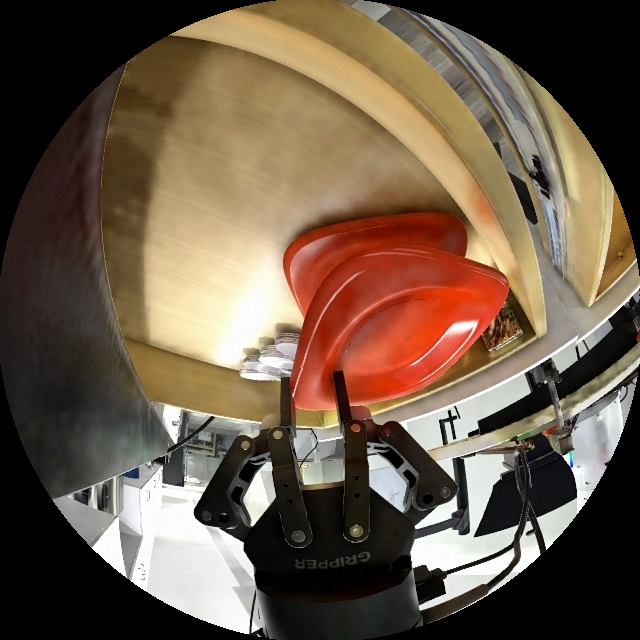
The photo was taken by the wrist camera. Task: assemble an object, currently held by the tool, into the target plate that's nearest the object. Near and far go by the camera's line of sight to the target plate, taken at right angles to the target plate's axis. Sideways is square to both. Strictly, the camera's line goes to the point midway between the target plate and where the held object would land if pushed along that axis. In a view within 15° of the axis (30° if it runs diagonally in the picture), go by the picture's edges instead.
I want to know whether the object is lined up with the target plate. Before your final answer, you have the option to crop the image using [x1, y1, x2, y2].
[220, 180, 490, 450]
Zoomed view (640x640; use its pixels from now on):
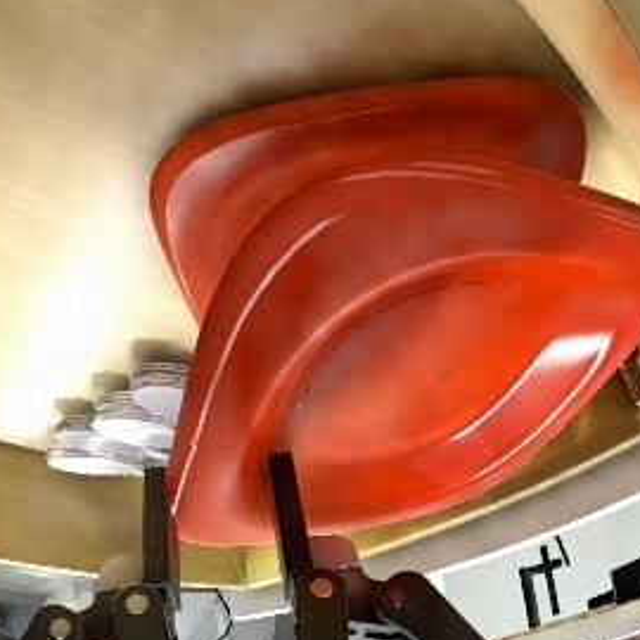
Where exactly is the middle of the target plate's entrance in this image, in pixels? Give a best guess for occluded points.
[385, 276]
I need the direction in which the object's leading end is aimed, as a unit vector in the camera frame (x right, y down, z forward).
[-0.22, -0.72, 0.66]
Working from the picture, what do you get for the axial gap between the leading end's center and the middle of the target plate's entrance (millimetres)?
56.3 mm
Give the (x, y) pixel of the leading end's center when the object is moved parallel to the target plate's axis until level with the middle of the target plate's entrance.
[383, 244]
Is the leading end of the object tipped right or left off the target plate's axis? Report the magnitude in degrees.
left, 11°
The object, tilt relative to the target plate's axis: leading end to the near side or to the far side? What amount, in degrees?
far side, 2°
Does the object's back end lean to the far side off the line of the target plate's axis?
no
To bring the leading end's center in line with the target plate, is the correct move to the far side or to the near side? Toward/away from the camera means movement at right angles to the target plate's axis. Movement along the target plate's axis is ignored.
far side
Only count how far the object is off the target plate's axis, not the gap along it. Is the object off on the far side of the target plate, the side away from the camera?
No
